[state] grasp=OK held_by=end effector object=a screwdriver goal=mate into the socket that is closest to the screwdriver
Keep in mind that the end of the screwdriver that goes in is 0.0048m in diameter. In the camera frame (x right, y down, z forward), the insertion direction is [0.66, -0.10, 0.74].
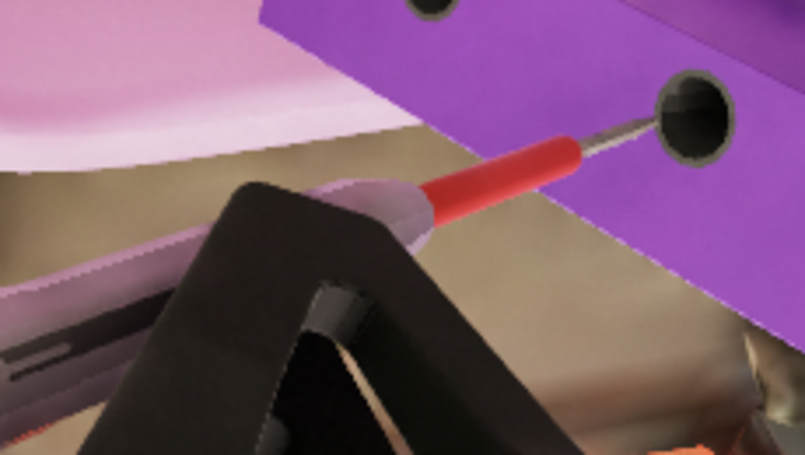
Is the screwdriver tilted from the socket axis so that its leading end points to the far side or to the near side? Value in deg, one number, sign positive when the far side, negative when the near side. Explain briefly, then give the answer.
Leading end at (655, 120)
50 mm back along its center line: (427, 206)
If it were straight, that would be at (373, 145)
The difference has a component of 43.1 px to the near side
At about 7.0 px/mm, that's 43.1 / 7.0 = 6.2 mm
Its rear end leans asin(6.2 / 50) = 7° that way, so its leading end points to the far side
Answer: 7

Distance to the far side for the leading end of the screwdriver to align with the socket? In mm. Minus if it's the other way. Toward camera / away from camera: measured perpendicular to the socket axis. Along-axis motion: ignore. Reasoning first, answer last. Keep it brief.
Leading end at (655, 120), socket at (694, 118)
Gap along the axis ≈ 3.3 mm
Pushed straight in, it lands at (671, 118)
Its miss has a component of 23.2 px to the far side
Scale that way ≈ 6.61 px/mm
Offset = 23.2 / 6.61 = 3.5 mm
Answer: -3.5

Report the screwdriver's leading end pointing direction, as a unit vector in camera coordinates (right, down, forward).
[0.55, -0.23, 0.80]
